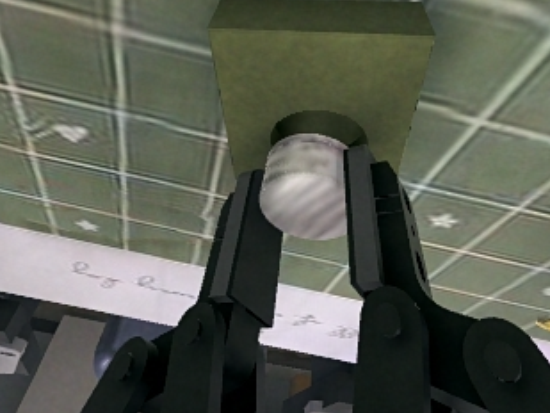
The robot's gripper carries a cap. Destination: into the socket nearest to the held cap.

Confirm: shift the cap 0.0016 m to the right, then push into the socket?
Not yet. Tilt the cap's tail end 2.6 degrees to the right and 6.5 degrees further from the camera, pivoting on its leading end. Then make that move, and push it straight in.
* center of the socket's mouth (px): x=318, y=143
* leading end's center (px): x=312, y=167
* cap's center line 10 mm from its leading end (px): x=310, y=193
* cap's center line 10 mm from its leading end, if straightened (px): x=312, y=195
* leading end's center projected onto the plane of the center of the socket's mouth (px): x=313, y=142
